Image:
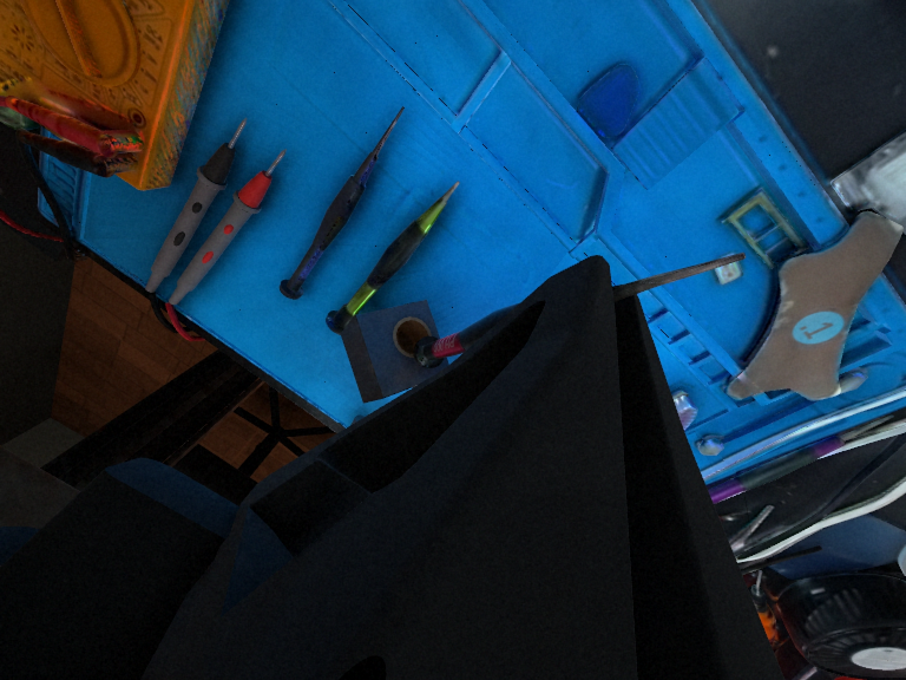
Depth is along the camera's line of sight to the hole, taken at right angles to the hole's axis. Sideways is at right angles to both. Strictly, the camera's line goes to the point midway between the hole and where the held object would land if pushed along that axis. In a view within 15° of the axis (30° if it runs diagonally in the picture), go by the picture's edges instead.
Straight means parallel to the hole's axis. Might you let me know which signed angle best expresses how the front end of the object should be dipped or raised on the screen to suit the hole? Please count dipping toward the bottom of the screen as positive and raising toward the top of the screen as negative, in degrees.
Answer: +2.8°

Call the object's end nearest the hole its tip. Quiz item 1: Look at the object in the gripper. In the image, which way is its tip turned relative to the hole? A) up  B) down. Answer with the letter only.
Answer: A

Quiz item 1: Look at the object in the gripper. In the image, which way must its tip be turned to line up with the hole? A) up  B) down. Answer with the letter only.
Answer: B

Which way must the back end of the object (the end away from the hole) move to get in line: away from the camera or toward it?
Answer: Away from the camera

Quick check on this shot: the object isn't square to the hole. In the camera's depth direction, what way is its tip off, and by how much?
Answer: Away from the camera, 4.6°

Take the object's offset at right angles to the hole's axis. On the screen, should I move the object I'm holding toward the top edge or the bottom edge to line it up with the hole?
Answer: top
